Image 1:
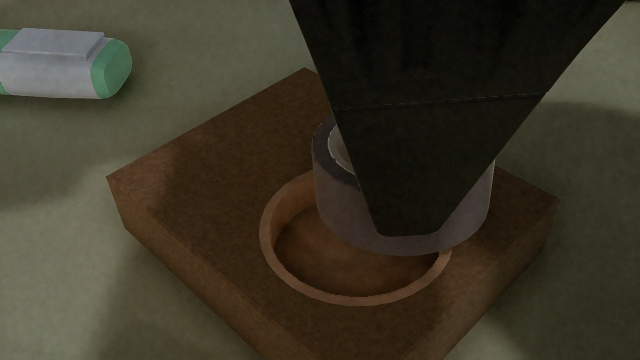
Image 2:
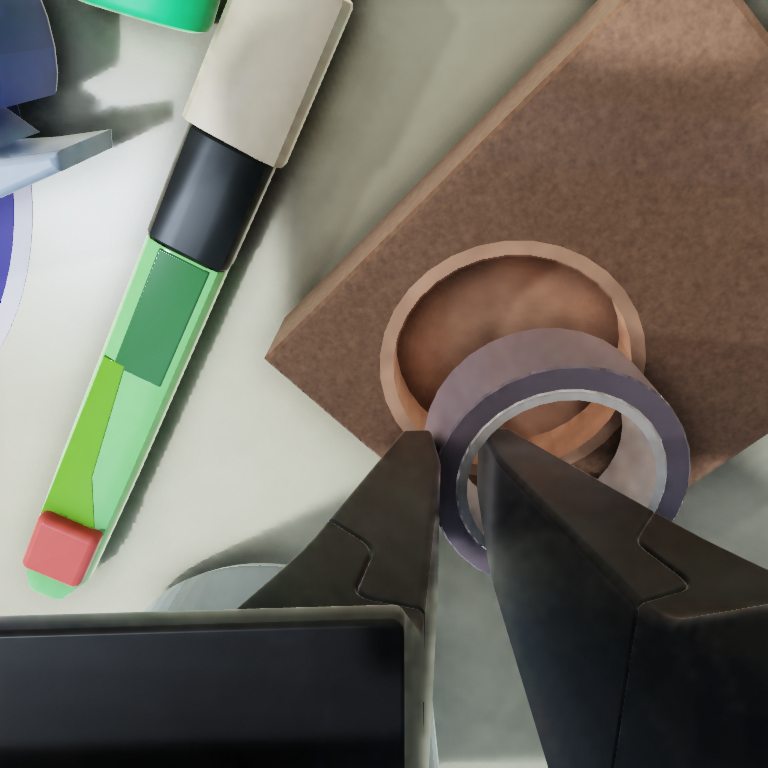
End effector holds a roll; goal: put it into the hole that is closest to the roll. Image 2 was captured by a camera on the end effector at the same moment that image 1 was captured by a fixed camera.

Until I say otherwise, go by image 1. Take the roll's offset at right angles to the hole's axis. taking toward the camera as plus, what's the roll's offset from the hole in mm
-5.8 mm

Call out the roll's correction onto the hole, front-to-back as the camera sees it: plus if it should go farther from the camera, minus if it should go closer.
-5.8 mm

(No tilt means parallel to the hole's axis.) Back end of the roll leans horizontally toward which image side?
Left

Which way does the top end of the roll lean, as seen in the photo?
Left

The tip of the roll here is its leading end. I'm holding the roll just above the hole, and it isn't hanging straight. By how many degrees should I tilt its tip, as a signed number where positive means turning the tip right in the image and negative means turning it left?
-3°

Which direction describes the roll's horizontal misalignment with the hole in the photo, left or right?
Right

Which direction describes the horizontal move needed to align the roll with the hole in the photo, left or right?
Left

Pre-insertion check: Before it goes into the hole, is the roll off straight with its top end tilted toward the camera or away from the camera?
Its top end is tilted 5° away from the camera.

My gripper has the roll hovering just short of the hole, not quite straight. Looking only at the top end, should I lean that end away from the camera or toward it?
Toward the camera.

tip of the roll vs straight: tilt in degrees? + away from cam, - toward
-5°
